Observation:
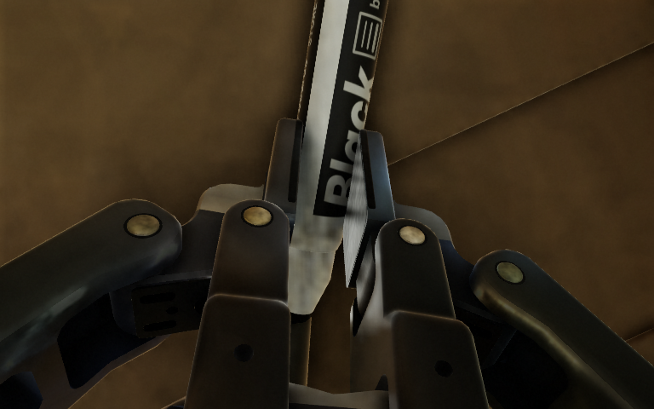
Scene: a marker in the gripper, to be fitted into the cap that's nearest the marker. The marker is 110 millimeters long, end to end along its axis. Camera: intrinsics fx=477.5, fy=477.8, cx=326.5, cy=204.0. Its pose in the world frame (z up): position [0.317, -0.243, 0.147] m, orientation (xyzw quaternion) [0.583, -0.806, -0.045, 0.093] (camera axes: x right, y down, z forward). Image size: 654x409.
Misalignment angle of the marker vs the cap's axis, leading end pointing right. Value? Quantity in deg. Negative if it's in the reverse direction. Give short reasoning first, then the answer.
Leading end at (298, 308)
50 mm back along its center line: (329, 129)
If it were straight, that would be at (326, 128)
The difference has a component of 3.0 px right
At about 3.82 px/mm, that's 3.0 / 3.82 = 0.8 mm
Its back end leans asin(0.8 / 50) = 1° that way, so its leading end points left
Answer: -1
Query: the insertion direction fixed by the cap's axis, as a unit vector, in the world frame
[-0.89, 0.45, 0.01]
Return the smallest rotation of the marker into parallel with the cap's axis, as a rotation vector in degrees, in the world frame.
[0, 1, 1]
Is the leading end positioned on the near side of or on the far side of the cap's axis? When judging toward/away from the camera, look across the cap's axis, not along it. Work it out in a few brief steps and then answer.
Leading end at (298, 308), cap at (284, 313)
Gap along the axis ≈ 3.2 mm
Pushed straight in, it lands at (297, 319)
Its miss has a component of 3.9 px to the near side
Scale that way ≈ 1.4 px/mm
Offset = 3.9 / 1.4 = 2.8 mm
Answer: near side
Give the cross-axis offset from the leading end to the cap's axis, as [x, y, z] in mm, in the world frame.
[1.5, 3.1, -3.1]
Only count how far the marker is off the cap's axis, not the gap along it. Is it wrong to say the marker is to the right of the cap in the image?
No
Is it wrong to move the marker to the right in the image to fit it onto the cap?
Yes
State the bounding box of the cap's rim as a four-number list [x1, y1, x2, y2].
[259, 303, 310, 324]
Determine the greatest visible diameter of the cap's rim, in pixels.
52 px
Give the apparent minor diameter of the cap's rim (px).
20 px
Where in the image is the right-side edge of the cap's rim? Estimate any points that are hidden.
(310, 317)
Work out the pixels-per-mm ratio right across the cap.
3.5
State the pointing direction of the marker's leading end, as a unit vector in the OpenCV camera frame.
[-0.17, 0.97, 0.17]
